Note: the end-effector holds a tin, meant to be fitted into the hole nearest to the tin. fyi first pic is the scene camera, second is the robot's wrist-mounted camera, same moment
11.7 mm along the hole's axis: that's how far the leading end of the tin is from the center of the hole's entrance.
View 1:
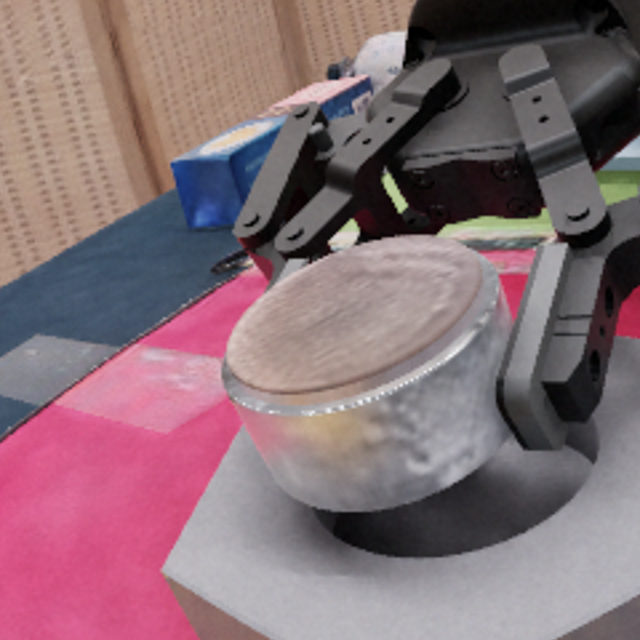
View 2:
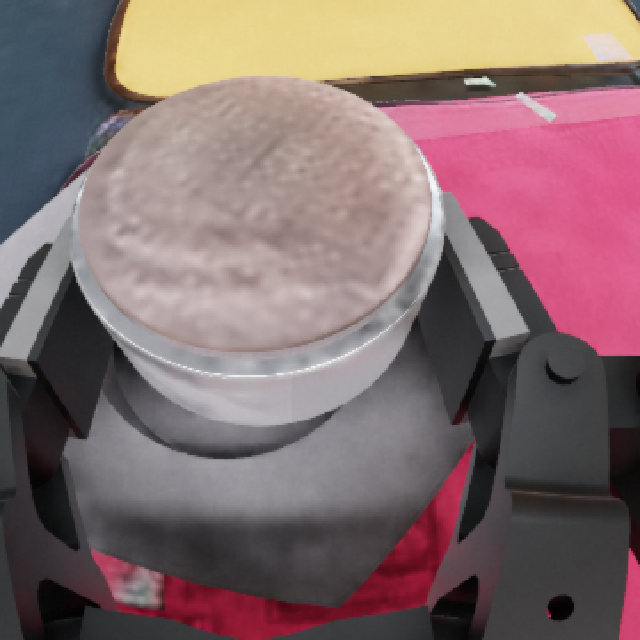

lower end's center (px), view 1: [397, 413]
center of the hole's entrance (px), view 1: [451, 456]
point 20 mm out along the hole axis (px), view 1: [430, 377]
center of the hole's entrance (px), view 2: [224, 310]
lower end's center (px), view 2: [262, 277]
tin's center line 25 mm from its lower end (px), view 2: [253, 192]
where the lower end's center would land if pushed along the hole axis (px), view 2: [267, 299]
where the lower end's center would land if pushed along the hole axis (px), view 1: [410, 457]

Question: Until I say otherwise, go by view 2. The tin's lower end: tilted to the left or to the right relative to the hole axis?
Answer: left

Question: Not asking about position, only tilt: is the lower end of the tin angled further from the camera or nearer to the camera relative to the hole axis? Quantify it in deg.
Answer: nearer, 6°

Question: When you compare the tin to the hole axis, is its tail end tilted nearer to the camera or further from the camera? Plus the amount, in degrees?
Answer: further, 6°

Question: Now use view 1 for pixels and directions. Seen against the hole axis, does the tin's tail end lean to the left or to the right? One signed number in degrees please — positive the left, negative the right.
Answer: 6

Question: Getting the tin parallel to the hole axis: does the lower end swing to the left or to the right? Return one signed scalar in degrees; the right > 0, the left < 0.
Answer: -6
